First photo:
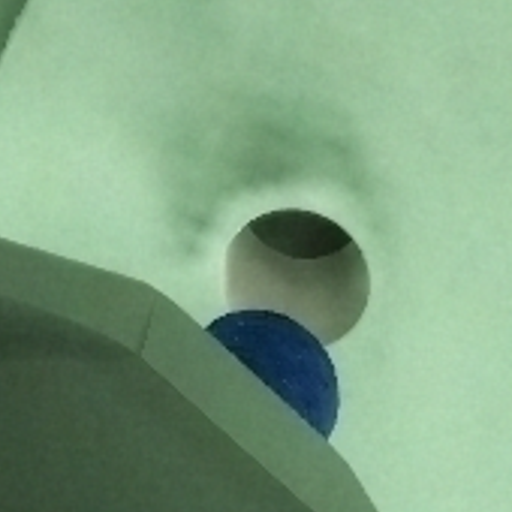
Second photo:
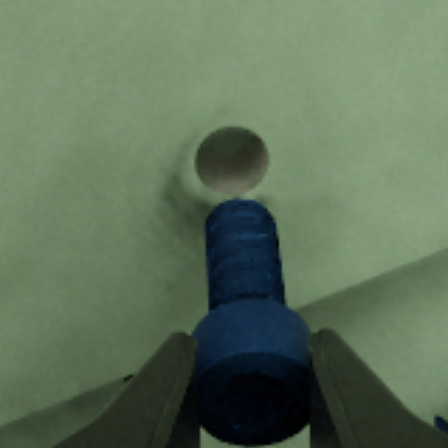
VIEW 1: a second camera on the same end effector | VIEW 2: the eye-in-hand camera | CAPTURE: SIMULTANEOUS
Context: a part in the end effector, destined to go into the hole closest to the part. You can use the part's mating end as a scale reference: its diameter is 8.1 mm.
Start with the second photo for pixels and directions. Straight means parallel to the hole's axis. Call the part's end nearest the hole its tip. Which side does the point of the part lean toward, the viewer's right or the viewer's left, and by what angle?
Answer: The viewer's right, 3°
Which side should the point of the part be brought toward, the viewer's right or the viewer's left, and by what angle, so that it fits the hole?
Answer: The viewer's left, 3°
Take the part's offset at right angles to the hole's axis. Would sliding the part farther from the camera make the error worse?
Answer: Yes
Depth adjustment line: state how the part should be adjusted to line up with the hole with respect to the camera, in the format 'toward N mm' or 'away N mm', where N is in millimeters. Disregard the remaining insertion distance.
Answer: toward 1.6 mm
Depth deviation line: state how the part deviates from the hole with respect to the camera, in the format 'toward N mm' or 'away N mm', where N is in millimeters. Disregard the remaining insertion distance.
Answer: away 1.6 mm
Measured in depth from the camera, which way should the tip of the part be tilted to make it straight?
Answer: Away from the camera
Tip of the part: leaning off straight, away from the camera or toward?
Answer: Toward
